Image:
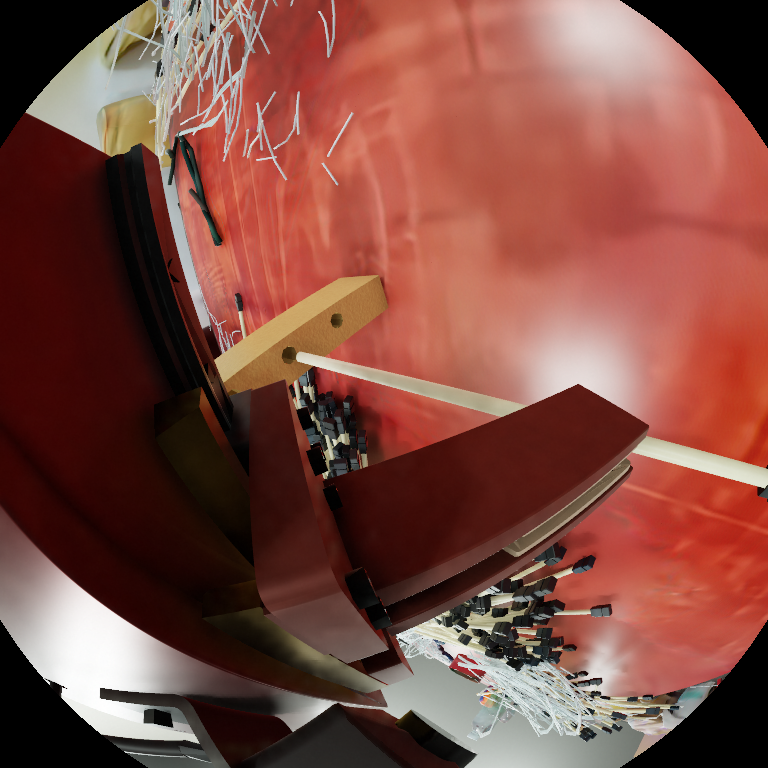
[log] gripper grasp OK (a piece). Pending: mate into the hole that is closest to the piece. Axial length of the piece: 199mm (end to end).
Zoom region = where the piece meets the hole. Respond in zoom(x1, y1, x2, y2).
zoom(260, 310, 360, 410)
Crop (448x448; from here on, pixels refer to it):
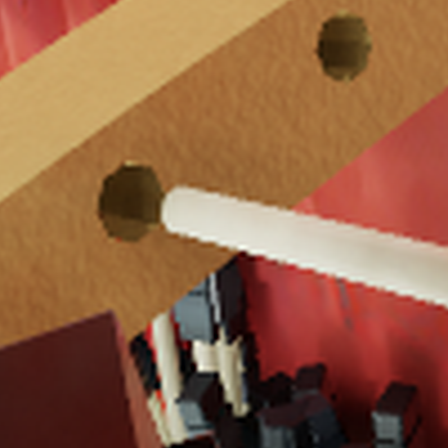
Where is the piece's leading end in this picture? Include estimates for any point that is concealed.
(180, 209)
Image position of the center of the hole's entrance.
(131, 202)
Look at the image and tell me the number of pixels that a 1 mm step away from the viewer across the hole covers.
7.4
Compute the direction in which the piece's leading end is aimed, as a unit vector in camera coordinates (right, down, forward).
[-0.75, -0.20, 0.63]
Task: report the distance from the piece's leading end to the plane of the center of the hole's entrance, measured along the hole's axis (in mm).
12.0 mm
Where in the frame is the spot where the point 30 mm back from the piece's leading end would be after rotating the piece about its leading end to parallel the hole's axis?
(370, 249)
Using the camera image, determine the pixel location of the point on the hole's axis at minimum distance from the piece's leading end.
(191, 215)
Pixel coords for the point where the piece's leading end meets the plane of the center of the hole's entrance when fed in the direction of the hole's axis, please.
(121, 197)
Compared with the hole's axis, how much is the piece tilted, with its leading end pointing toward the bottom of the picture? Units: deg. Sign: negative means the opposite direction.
-1
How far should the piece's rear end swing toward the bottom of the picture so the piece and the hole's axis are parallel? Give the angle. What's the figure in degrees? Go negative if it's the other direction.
-1
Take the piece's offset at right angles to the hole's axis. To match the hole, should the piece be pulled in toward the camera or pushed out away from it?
Pushed out
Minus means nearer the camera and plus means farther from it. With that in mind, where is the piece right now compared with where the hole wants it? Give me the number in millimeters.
-1.5 mm
